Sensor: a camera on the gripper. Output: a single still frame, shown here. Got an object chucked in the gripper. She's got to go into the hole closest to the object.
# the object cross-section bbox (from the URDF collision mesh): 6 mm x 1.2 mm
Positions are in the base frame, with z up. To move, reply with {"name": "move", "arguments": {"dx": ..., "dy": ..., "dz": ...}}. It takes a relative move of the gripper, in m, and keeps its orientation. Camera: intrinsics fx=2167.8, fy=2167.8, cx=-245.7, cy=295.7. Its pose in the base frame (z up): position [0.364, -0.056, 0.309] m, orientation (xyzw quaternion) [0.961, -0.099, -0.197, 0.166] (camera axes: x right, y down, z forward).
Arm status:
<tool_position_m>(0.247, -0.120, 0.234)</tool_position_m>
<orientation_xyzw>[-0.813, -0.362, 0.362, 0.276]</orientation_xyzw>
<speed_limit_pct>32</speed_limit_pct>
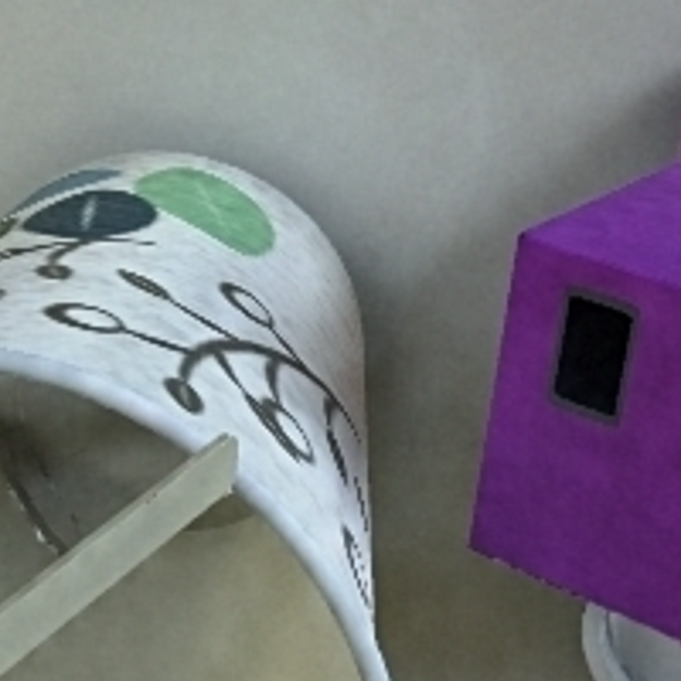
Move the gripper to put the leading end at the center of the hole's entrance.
{"name": "move", "arguments": {"dx": 0.031, "dy": -0.009, "dz": -0.038}}
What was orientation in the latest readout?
[-0.813, -0.362, 0.362, 0.276]
